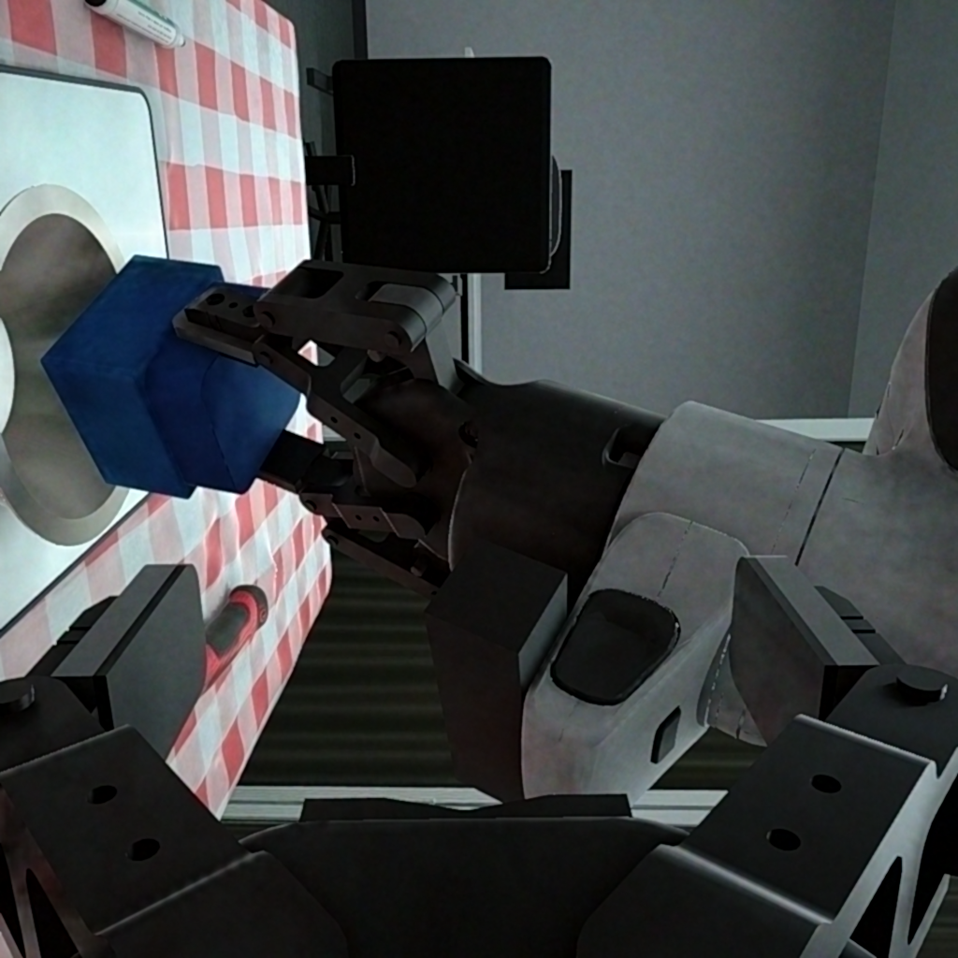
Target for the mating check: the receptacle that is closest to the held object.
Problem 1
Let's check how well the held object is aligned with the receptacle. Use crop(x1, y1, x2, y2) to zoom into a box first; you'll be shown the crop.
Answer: crop(0, 100, 550, 650)
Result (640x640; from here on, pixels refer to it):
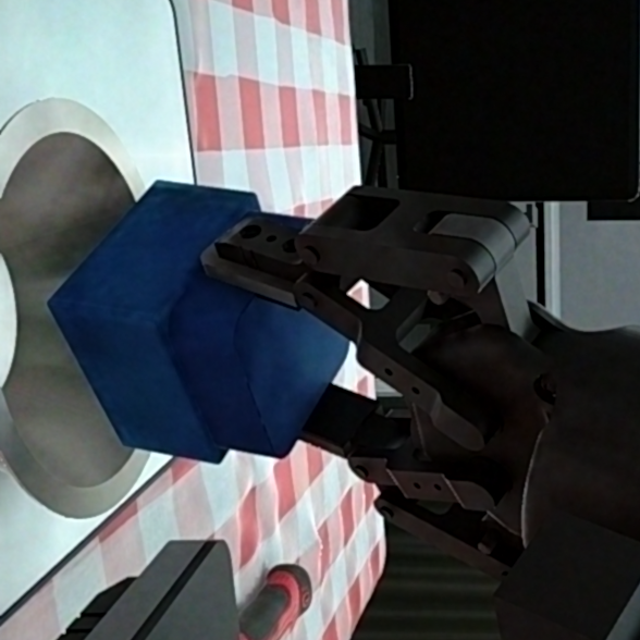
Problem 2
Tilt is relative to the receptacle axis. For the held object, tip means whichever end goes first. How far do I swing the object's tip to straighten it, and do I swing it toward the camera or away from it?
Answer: 12°, toward the camera
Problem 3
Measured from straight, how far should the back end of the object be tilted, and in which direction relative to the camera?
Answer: 12°, away from the camera
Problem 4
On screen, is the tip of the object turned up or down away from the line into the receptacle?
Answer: up
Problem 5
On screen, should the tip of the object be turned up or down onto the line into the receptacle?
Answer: down
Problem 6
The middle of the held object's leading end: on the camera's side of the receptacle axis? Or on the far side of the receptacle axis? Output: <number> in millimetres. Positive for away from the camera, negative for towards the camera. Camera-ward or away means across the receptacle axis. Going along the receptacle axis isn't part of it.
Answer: -0.6
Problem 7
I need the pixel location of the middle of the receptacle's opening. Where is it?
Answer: (88, 313)
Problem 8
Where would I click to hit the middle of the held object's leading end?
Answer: (138, 313)
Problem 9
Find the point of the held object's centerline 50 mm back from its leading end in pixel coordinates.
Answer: (274, 336)
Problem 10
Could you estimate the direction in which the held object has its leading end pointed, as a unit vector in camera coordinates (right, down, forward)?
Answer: [-0.96, -0.17, 0.22]
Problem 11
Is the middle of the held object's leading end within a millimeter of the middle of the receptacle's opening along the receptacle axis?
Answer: No
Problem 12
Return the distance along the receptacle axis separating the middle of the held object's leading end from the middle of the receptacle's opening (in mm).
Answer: 17.2 mm
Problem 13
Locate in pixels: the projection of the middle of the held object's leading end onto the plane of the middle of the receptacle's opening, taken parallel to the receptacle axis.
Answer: (87, 314)
